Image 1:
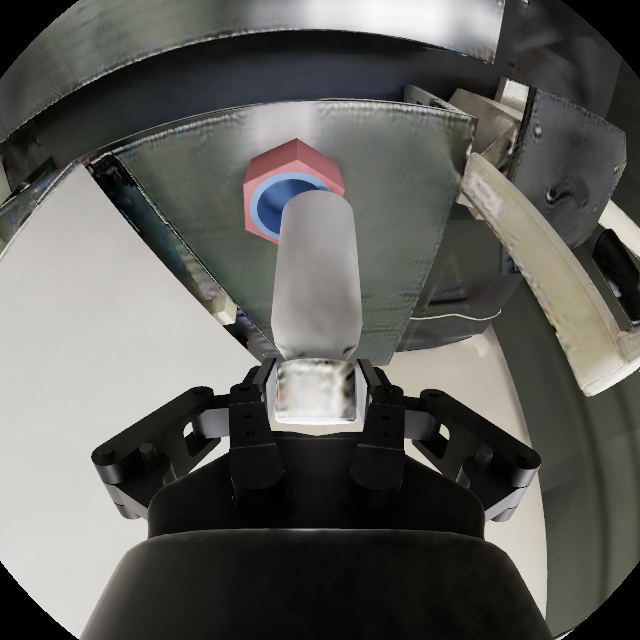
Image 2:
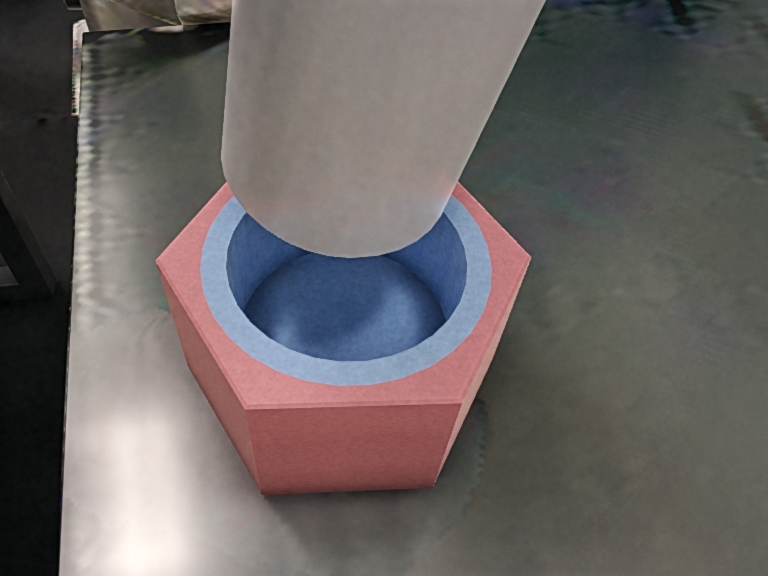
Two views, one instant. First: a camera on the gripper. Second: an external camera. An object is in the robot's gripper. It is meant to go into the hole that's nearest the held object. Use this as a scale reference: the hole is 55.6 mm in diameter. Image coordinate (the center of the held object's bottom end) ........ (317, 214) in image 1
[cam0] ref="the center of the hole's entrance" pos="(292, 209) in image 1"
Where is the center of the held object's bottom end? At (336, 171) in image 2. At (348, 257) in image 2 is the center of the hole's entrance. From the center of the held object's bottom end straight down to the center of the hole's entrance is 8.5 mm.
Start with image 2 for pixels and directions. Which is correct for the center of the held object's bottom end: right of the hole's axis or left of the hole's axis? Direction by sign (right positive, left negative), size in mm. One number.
-3.5

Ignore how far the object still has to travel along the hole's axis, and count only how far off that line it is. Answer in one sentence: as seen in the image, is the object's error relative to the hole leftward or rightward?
Its error is leftward.

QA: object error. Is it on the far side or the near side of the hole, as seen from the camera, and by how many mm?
Far side, 19.1 mm

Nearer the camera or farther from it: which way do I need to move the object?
Nearer the camera.

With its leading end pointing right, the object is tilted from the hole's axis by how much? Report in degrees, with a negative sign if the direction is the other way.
-10

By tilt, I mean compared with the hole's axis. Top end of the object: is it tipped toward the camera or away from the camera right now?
toward

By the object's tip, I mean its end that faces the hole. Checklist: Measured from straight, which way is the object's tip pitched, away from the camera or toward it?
The tip is pitched 3° away from the camera.
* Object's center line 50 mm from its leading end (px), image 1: (317, 267)
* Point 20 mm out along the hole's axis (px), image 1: (292, 224)
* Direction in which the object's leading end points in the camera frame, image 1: [0.00, -0.91, 0.41]
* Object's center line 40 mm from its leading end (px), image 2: (374, 32)
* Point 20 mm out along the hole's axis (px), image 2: (351, 197)
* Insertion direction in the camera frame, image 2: [-0.07, 0.59, 0.80]
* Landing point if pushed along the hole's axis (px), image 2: (335, 196)
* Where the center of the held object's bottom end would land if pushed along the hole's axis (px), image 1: (317, 208)

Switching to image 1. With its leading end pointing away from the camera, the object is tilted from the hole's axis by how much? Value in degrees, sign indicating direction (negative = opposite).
-9

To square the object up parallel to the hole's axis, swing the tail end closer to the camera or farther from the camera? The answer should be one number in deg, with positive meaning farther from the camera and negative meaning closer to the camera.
-9
